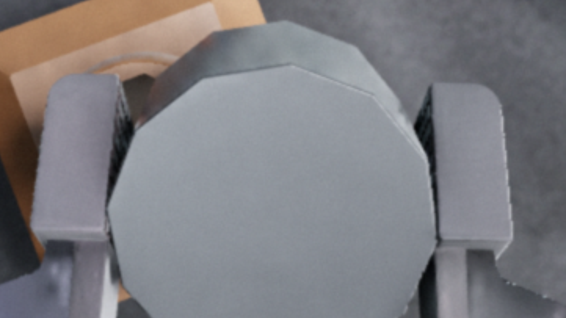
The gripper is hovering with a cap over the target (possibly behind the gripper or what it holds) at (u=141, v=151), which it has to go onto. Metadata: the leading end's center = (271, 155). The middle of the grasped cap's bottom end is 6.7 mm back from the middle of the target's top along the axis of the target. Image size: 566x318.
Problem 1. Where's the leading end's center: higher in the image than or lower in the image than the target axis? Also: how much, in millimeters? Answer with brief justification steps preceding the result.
Leading end at (271, 155), target at (141, 151)
Gap along the axis ≈ 6.7 mm
Pushed straight on, it lands at (267, 150)
Its miss has a component of 0.3 px toward the top of the picture
Scale that way ≈ 7.54 px/mm
Offset = 0.3 / 7.54 = 0.0 mm
Answer: 0.0 mm
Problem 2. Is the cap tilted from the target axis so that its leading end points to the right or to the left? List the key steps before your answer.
Leading end at (271, 155)
20 mm back along its center line: (272, 217)
If it were straight, that would be at (284, 176)
The difference has a component of 11.8 px to the left
At about 9.36 px/mm, that's 11.8 / 9.36 = 1.3 mm
Its back end leans asin(1.3 / 20) = 4° that way, so its leading end points to the right
Answer: right
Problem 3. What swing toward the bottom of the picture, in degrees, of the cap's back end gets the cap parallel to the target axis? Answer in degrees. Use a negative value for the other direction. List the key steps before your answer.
Leading end at (271, 155)
20 mm back along its center line: (272, 217)
If it were straight, that would be at (284, 176)
The difference has a component of 41.4 px toward the bottom of the picture
At about 9.36 px/mm, that's 41.4 / 9.36 = 4.4 mm
Its back end leans asin(4.4 / 20) = 13° that way, so its leading end points toward the top of the picture
Answer: -13
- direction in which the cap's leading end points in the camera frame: [0.00, -0.24, 0.97]
